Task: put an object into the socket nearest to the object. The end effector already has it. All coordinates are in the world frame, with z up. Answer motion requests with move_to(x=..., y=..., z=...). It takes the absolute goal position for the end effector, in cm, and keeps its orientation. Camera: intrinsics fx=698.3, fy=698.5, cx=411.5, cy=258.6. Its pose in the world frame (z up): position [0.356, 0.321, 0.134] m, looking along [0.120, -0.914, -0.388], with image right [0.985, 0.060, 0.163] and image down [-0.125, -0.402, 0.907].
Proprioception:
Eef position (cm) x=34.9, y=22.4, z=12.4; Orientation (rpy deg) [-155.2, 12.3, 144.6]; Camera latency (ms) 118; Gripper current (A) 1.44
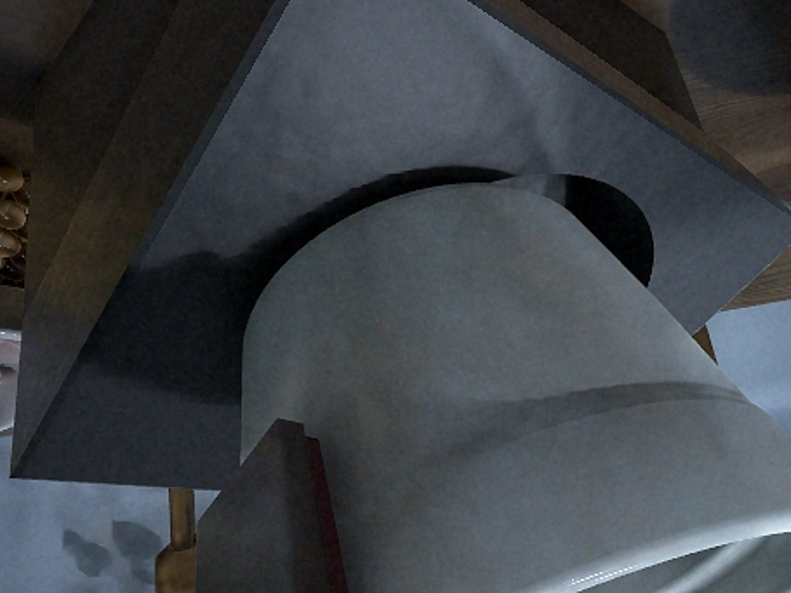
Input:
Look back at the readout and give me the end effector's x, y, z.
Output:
x=34.9, y=22.4, z=12.4
